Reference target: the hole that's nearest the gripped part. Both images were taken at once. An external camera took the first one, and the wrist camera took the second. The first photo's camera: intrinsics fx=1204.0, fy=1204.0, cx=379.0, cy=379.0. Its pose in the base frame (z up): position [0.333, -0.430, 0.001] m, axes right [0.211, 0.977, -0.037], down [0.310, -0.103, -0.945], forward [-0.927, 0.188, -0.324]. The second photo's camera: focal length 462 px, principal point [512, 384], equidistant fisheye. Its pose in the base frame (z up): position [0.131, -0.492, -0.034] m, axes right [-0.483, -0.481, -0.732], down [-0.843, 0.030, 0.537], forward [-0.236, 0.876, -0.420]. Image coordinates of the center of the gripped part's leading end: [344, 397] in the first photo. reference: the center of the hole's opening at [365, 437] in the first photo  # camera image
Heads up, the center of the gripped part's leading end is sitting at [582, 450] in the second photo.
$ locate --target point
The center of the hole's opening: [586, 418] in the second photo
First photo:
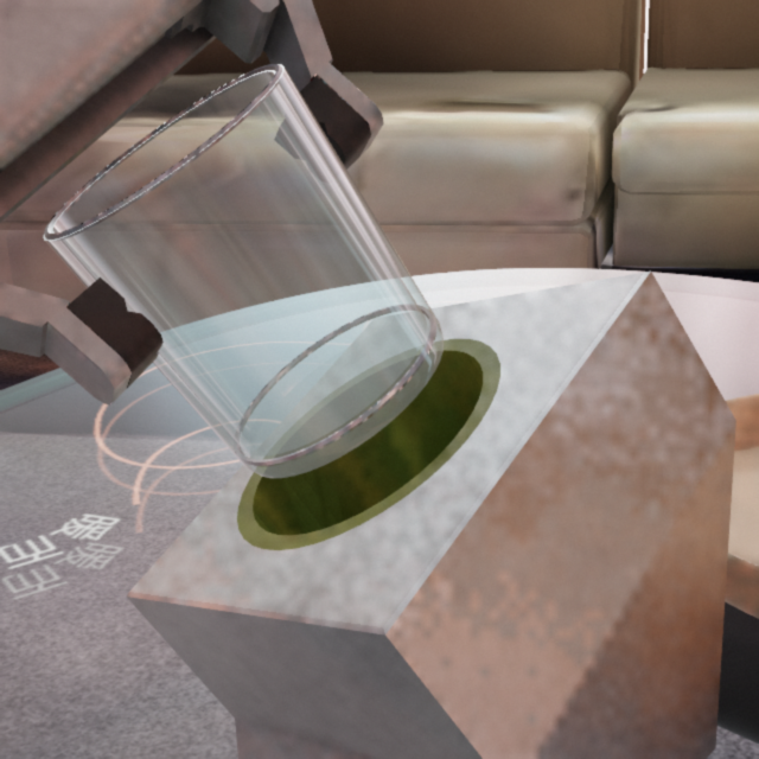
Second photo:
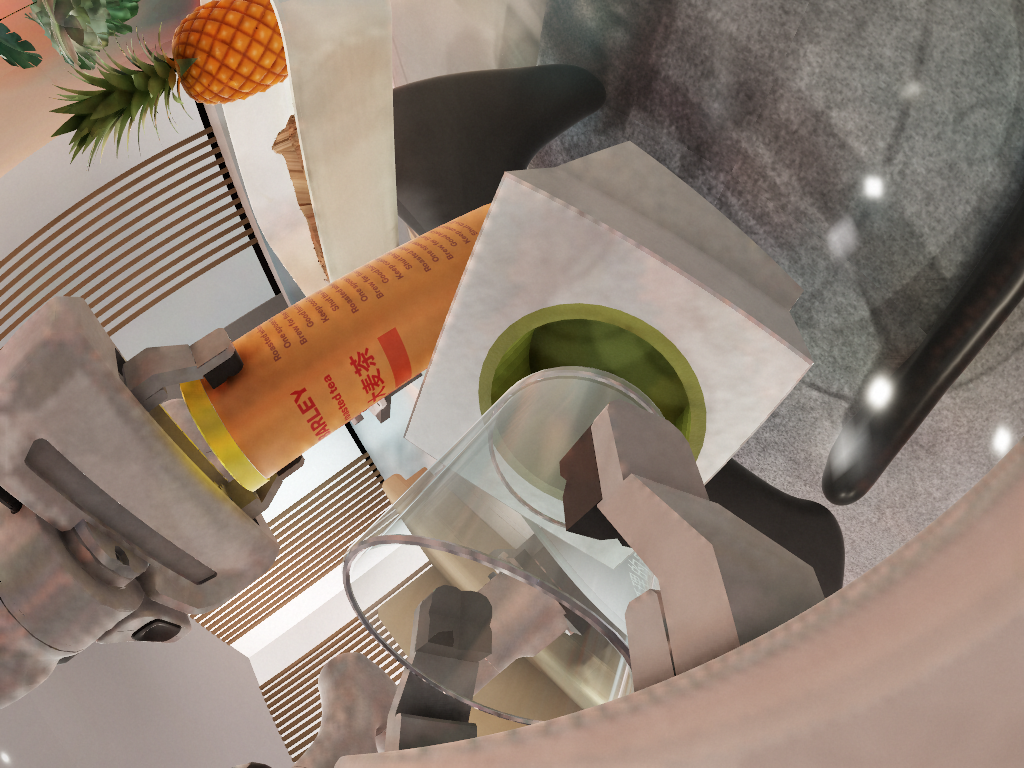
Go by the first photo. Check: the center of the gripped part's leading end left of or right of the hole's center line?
Right
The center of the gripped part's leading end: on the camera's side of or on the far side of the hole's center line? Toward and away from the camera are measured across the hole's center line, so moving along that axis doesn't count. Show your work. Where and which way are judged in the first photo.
The first photo: leading end at [344, 397], hole at [365, 437]
The second photo: leading end at [582, 450], hole at [586, 418]
Let g be the gap along the axis, d the offset away from the first photo's camera, and s the offset to the right in the first photo
s ≈ 1.7 mm
In the first photo it looks 10.4 mm out along the axis: 0.91 g + 0.4 d = 10.4
In the second photo it looks 3.2 mm across the axis (right is positive): 0.78 d - 0.63 s = 3.2
Solving: g = 9.0 mm, d = 5.5 mm
Answer: Far side
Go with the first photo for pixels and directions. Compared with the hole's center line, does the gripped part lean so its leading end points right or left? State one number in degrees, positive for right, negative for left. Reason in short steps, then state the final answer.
Leading end at [344, 397]
50 mm back along its center line: [218, 225]
If it were straight, that would be at [219, 224]
The difference has a component of 1.4 px left
At about 4.61 px/mm, that's 1.4 / 4.61 = 0.3 mm
Its back end leans asin(0.3 / 50) = 0° that way
Answer: 0
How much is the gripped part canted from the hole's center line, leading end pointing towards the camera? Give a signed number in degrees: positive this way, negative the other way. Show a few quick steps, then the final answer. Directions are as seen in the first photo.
If it were straight, the gripped part would be seen about 68° from end-on
It's seen about 68° from end-on
Its back end leans 68 - 68 = 0°
Answer: 0
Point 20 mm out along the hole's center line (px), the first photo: [317, 372]
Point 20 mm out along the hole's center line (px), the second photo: [567, 456]
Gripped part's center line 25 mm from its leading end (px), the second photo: [556, 505]
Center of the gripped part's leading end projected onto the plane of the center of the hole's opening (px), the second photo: [589, 434]
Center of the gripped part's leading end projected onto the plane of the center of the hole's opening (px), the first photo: [365, 426]
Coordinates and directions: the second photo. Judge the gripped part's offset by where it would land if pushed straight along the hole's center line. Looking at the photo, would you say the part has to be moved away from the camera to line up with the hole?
No
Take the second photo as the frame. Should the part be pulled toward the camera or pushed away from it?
pulled
